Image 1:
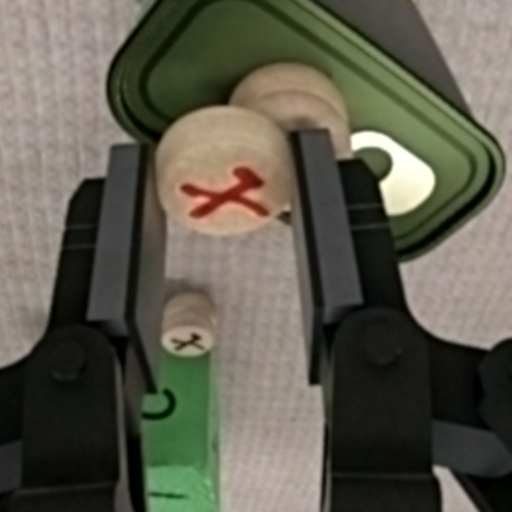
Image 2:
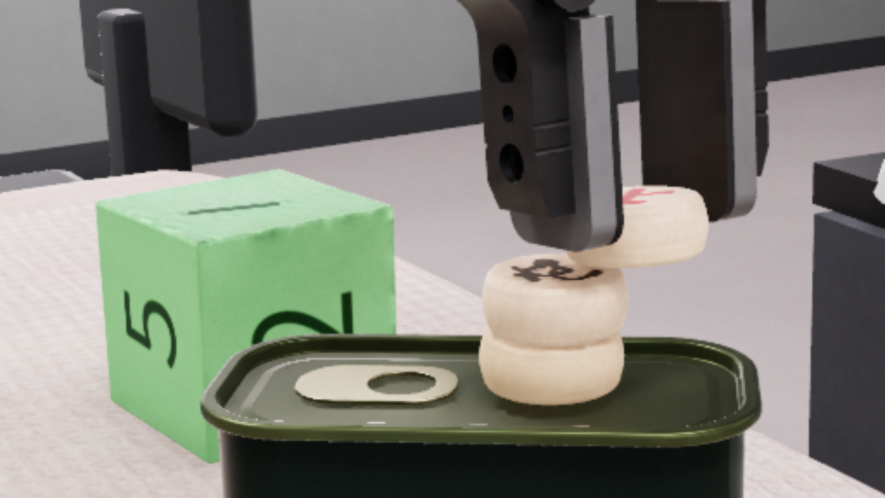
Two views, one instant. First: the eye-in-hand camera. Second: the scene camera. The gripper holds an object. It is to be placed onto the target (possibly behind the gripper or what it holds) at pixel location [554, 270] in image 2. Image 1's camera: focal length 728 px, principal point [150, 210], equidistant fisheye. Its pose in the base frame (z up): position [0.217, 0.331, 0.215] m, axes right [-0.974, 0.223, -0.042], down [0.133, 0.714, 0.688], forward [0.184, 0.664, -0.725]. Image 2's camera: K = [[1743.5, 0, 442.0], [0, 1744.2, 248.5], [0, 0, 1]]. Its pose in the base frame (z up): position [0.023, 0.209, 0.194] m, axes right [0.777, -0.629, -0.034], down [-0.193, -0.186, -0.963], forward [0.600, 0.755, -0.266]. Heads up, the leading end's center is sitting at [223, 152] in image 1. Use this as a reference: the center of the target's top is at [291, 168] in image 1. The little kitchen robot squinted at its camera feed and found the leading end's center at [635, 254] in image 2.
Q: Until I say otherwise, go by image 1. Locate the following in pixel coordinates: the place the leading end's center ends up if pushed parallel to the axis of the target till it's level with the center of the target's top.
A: [223, 146]

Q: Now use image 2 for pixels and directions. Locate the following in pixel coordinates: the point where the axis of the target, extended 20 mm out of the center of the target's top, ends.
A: [552, 155]

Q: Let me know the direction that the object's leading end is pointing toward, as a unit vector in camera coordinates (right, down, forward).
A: [0.07, 0.98, 0.19]

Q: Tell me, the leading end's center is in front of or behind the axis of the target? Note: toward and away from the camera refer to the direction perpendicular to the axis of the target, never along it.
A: Behind

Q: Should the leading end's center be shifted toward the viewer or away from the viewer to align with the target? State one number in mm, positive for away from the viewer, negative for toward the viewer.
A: -3

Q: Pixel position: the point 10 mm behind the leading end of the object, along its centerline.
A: [632, 197]

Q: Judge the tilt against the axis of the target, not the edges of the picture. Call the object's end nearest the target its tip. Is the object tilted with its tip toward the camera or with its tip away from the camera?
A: It's tilted 4° with its tip toward the camera.

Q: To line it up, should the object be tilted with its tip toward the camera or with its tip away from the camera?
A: Tilt it 4° with its tip away from the camera.

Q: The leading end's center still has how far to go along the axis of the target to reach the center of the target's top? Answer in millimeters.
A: 2 mm

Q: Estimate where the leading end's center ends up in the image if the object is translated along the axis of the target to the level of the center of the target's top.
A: [635, 264]

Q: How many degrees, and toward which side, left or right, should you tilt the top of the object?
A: 3 degrees, right

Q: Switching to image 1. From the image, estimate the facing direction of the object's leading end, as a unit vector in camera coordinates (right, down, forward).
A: [0.04, -0.75, 0.66]

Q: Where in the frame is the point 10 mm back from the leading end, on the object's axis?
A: [225, 193]

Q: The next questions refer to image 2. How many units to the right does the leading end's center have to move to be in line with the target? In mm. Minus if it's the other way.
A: -14

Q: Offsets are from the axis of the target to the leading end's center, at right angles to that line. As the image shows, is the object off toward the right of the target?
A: Yes
